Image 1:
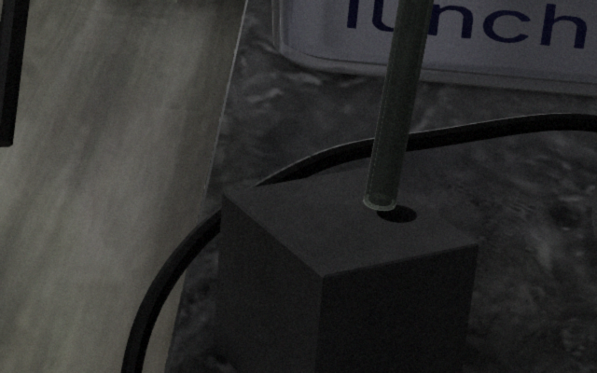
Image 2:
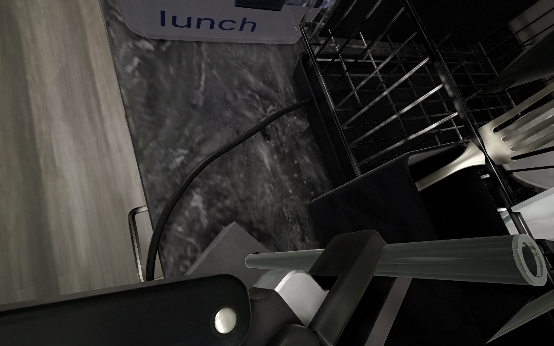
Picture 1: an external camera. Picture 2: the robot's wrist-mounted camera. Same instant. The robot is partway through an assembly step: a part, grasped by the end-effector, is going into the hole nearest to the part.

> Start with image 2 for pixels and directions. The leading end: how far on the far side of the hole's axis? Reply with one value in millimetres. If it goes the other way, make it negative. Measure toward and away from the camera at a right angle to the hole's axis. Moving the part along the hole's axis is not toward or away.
-6
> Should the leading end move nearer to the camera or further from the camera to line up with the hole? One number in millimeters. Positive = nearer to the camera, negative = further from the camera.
-6
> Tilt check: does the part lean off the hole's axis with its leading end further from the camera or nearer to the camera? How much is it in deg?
nearer, 4°
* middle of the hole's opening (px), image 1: (396, 213)
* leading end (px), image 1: (379, 203)
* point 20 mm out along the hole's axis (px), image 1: (403, 152)
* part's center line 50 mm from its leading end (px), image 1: (407, 47)
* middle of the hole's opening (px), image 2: (257, 260)
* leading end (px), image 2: (251, 261)
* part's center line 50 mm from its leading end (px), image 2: (281, 260)
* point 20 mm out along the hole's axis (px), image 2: (266, 260)
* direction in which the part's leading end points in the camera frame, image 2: [-0.44, 0.31, 0.85]
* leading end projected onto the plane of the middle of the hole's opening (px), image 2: (250, 261)
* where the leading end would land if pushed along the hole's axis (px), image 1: (378, 209)
